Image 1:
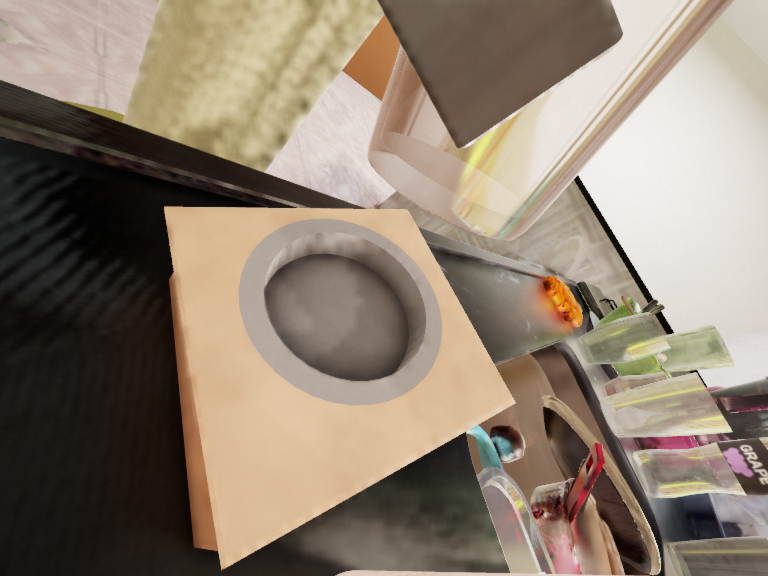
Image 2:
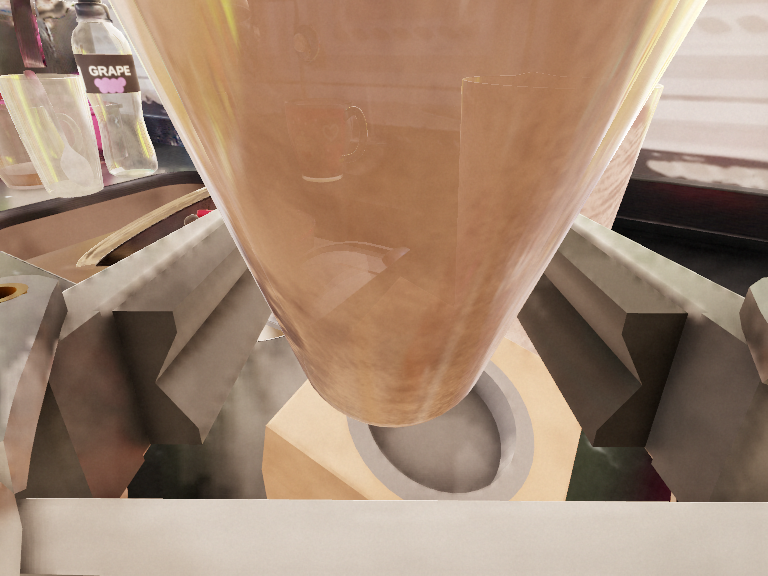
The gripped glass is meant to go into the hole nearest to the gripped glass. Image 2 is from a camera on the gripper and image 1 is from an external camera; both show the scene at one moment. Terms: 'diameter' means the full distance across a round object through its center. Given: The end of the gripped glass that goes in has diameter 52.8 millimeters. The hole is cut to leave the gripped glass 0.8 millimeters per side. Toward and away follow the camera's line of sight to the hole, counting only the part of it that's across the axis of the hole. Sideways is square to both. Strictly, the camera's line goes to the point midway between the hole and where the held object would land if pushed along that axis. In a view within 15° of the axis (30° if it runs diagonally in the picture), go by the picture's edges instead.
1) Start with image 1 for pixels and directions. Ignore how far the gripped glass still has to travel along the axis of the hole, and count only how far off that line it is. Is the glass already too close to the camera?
No
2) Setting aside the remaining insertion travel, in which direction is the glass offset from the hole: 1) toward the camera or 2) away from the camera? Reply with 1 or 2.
2
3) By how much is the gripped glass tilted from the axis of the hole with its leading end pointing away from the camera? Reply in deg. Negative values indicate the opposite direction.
-15
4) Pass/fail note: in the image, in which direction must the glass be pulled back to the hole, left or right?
Left
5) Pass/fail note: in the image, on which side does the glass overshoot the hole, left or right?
Right
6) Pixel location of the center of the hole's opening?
(353, 297)
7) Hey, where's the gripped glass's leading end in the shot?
(443, 193)
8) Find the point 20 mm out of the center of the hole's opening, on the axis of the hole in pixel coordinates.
(377, 260)
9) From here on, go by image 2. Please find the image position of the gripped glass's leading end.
(392, 340)
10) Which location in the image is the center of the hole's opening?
(441, 410)
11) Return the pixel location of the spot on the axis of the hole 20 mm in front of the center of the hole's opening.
(462, 379)
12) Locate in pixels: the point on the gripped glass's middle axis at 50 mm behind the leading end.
(395, 211)
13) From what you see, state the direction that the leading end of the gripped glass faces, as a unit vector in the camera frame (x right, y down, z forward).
[0.00, 0.59, 0.81]
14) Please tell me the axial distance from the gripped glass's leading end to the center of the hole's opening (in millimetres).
33.7 mm
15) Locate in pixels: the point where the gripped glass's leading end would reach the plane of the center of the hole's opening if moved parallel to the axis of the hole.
(367, 400)
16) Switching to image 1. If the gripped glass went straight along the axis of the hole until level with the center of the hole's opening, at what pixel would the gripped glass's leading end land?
(394, 259)
